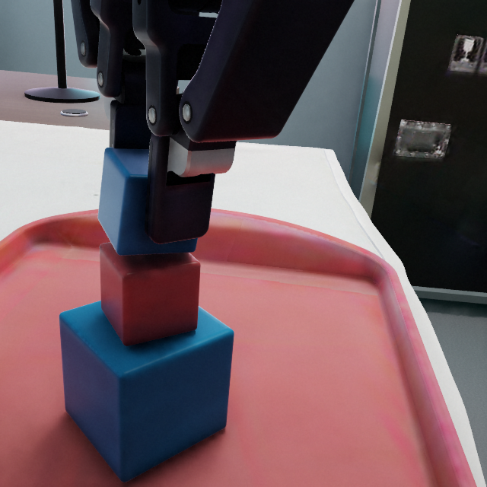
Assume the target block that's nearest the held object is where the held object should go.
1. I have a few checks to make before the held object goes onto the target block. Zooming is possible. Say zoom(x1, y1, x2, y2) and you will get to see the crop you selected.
zoom(30, 130, 230, 330)
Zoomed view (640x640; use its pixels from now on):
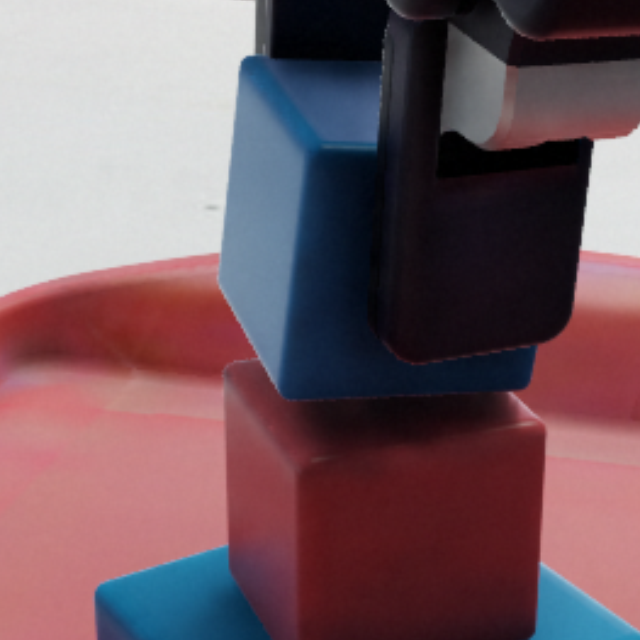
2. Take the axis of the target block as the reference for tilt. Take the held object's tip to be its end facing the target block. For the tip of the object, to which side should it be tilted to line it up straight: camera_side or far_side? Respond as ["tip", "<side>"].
["tip", "camera_side"]
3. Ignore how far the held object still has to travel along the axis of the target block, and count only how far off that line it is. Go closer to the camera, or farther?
Closer.
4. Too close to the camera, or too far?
Too far.
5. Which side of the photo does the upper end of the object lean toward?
The right.
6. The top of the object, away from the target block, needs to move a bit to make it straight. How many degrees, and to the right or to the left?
7° to the left
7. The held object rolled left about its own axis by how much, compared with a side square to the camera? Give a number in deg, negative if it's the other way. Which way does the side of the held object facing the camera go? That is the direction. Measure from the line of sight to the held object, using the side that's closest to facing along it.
-22
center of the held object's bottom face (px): [370, 340]
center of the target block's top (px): [382, 389]
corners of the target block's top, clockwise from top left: [219, 358], [449, 327], [551, 422], [300, 465]
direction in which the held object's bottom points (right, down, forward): [-0.21, 0.88, 0.42]
